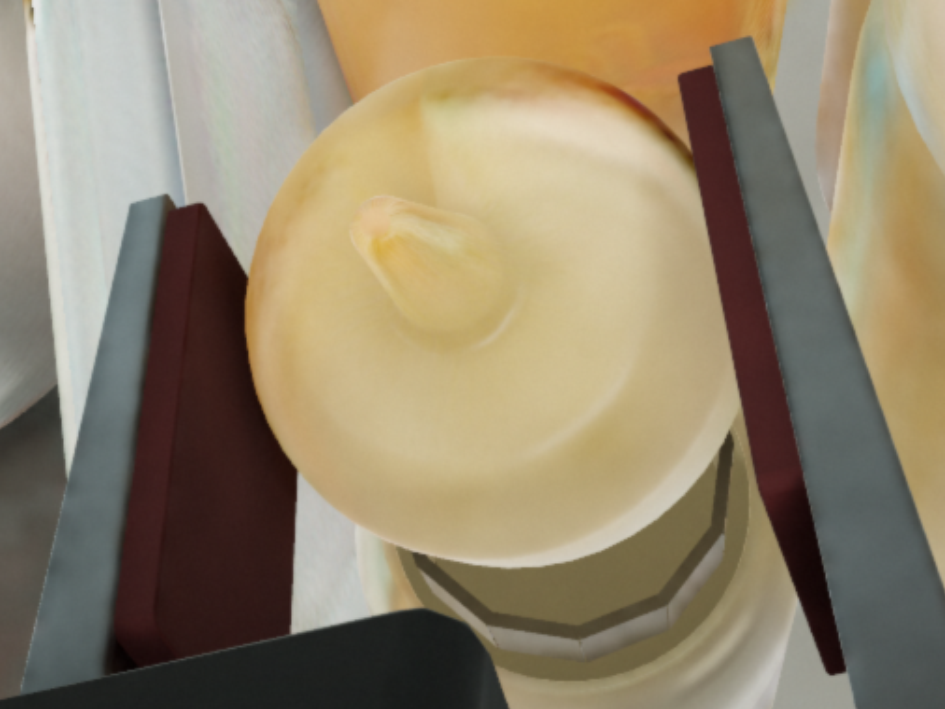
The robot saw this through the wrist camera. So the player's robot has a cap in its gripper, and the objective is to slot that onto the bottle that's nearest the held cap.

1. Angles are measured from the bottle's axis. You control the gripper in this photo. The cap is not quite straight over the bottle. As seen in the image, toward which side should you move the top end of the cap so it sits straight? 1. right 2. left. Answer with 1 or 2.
1
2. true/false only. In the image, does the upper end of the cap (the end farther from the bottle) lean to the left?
true
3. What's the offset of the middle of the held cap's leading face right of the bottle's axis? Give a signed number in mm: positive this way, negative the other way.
-0.4
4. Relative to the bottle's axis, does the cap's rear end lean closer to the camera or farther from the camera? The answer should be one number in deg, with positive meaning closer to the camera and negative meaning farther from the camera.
+7
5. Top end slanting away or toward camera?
toward
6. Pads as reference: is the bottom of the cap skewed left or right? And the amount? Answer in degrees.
right, 1°
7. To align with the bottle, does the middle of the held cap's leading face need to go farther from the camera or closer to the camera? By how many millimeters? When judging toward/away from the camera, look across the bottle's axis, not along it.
closer, 3.1 mm
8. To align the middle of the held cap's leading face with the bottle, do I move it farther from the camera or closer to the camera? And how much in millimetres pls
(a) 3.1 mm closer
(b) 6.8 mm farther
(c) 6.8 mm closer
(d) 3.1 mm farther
a
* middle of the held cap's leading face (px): (518,322)
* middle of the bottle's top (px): (559,460)
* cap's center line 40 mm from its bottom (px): (380,226)
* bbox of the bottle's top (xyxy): [390, 298, 732, 637]
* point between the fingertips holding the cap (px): (476,229)
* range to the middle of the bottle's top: 19.6 cm
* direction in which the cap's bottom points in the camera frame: [0.26, 0.30, 0.92]
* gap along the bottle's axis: 35.0 mm
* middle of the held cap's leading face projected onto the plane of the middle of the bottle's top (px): (548,433)
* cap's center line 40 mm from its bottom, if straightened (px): (465,129)
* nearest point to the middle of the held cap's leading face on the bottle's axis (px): (530,353)
